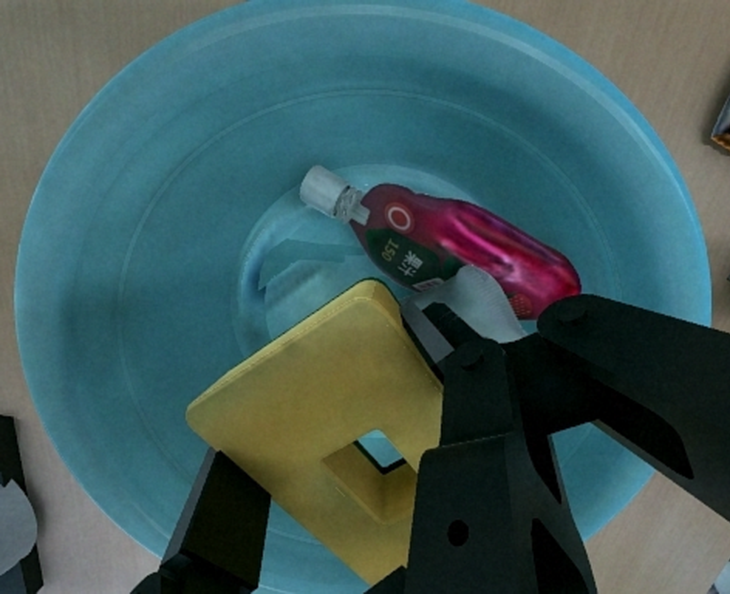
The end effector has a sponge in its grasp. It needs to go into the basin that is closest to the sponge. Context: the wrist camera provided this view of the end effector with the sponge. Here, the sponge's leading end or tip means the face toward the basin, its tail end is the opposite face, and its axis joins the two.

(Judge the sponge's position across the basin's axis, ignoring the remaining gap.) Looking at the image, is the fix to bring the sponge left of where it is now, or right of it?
The fix is to bring it left.
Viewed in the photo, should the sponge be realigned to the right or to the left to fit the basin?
Left
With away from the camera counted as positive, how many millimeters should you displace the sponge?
-10.7 mm
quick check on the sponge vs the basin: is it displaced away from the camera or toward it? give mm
away from the camera, 10.7 mm
